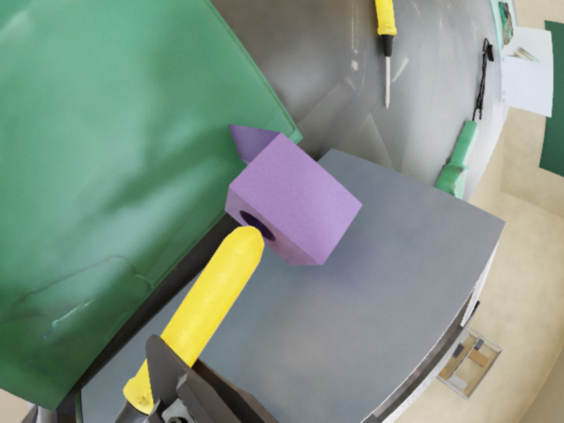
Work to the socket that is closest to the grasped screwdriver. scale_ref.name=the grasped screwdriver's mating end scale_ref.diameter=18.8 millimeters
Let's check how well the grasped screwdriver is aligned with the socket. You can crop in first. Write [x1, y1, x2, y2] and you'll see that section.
[150, 180, 340, 370]
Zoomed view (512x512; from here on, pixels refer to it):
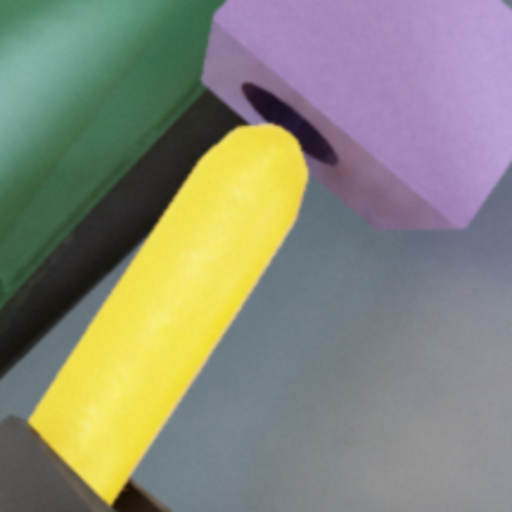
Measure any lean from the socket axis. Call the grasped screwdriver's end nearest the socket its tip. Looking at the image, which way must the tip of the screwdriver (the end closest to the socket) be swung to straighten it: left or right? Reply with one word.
right
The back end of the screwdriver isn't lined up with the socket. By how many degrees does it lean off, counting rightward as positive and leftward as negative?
+5°
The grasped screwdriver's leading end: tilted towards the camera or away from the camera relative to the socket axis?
Away
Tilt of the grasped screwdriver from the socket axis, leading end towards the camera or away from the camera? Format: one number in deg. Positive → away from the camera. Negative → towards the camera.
8
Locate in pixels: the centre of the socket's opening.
(289, 125)
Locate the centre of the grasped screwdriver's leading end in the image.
(283, 136)
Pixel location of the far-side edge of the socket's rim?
(281, 135)
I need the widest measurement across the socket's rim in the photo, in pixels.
126 px
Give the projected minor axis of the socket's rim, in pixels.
28 px
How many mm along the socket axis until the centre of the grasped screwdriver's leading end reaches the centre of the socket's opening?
2 mm
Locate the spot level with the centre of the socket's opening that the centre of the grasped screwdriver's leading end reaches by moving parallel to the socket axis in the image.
(291, 126)
